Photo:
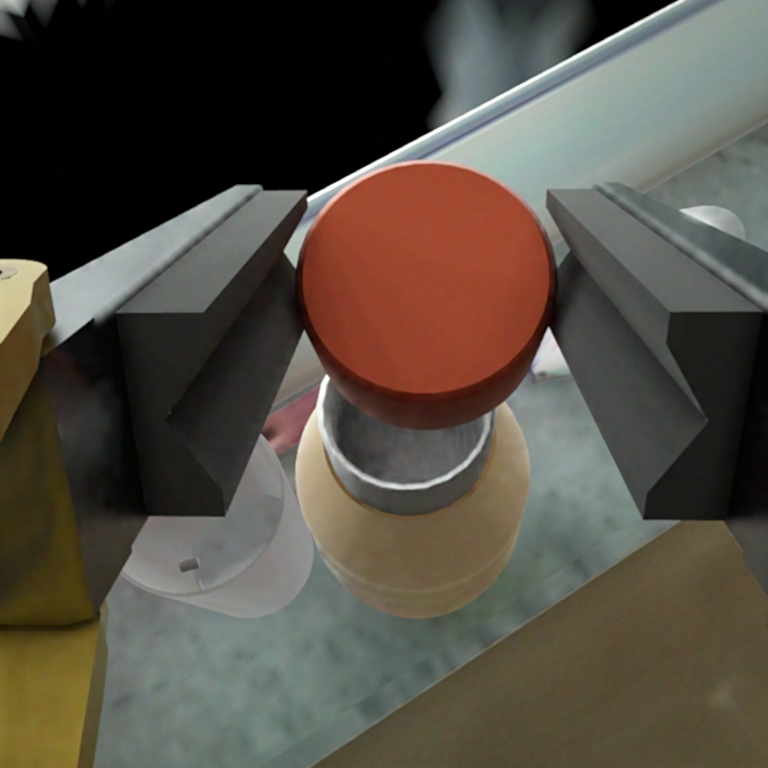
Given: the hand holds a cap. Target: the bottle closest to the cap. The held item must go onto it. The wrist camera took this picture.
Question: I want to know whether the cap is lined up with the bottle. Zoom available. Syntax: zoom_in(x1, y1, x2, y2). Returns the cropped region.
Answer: zoom_in(170, 60, 620, 510)
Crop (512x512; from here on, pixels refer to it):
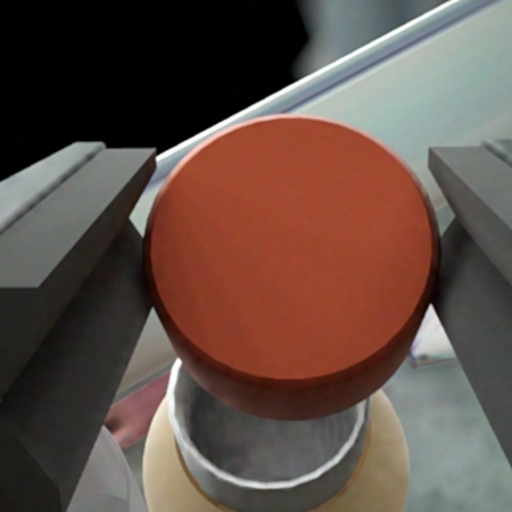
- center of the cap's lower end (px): [291, 293]
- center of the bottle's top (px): [269, 394]
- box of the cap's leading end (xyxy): [163, 175, 422, 419]
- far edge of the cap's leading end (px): [287, 174]
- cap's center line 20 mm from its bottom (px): [289, 243]
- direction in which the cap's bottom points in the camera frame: [0.06, 0.25, 0.97]
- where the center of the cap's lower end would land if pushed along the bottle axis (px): [291, 354]
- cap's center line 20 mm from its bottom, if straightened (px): [291, 224]
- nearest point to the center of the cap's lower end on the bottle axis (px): [265, 338]

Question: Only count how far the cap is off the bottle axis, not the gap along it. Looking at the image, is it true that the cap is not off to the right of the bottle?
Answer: No

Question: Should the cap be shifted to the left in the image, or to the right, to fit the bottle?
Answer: It should be shifted to the left.

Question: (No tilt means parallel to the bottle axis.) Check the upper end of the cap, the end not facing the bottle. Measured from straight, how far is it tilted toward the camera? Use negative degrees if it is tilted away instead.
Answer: 8°

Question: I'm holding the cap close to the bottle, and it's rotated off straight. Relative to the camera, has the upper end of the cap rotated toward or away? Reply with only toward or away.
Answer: toward

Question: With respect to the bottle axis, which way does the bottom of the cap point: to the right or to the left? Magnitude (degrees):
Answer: right, 1 degree

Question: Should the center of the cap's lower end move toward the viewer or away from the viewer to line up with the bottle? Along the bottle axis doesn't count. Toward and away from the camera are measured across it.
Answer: toward

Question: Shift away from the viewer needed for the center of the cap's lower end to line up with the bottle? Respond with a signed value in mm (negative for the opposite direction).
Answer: -7
